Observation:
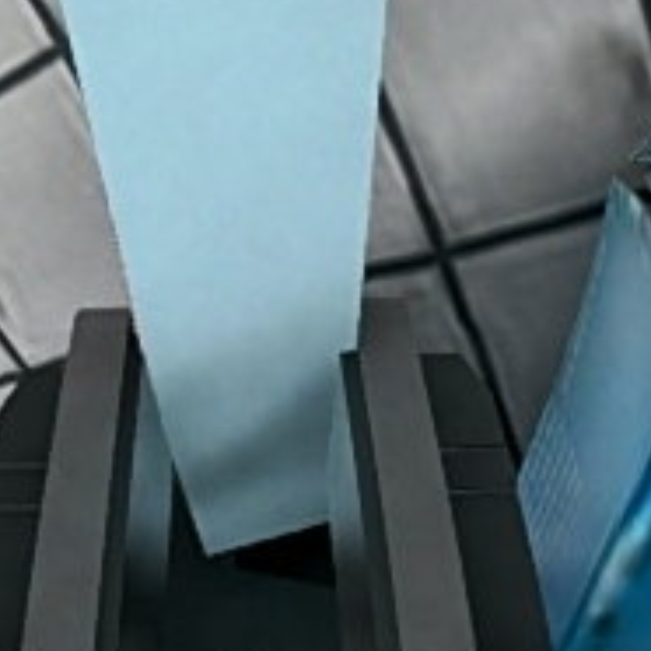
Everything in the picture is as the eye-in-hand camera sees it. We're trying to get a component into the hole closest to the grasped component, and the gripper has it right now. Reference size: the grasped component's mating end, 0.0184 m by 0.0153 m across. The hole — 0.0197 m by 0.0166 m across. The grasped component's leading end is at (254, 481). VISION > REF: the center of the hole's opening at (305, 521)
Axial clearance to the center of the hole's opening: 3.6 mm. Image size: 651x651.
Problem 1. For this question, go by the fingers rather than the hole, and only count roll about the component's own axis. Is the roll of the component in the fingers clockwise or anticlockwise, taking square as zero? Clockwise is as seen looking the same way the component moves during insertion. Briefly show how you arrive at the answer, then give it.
Across its leading end, its midline runs from (185, 500) to (322, 462)
Square in the fingers, that would run from (182, 483) to (325, 478)
So it's rolled about 15° anticlockwise
So: Anticlockwise

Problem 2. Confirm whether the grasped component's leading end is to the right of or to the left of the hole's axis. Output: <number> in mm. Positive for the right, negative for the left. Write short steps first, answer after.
Leading end at (254, 481), hole at (305, 521)
Gap along the axis ≈ 3.6 mm
Pushed straight in, it lands at (254, 497)
Its miss has a component of 52.1 px to the left
Scale that way ≈ 7.87 px/mm
Offset = 52.1 / 7.87 = 6.6 mm
So: -6.6

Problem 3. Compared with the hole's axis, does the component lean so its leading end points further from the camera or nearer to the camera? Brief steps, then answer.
Leading end at (254, 481)
50 mm back along its center line: (242, 215)
If it were straight, that would be at (245, 128)
The difference has a component of 75.2 px nearer to the camera
At about 7.28 px/mm, that's 75.2 / 7.28 = 10.3 mm
Its rear end leans asin(10.3 / 50) = 12° that way, so its leading end points further from the camera
So: Further

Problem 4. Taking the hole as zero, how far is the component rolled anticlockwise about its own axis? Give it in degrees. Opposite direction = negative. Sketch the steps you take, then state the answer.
Across its leading end, its midline runs from (185, 500) to (322, 462)
Matched to the hole, that would run from (185, 466) to (324, 496)
So it's rolled about 30° anticlockwise
So: 30

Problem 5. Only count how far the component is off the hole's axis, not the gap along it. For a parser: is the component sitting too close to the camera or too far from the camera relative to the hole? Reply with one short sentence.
It is too far from the camera.

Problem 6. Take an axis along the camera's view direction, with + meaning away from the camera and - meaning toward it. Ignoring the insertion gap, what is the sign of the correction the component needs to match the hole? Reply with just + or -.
-
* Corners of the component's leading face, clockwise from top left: (169, 447), (302, 410), (341, 517), (200, 557)
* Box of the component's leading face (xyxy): [169, 410, 341, 557]
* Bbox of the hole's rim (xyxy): [213, 455, 390, 594]
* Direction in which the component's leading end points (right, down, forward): [0.06, 0.44, 0.89]
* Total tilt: 12°
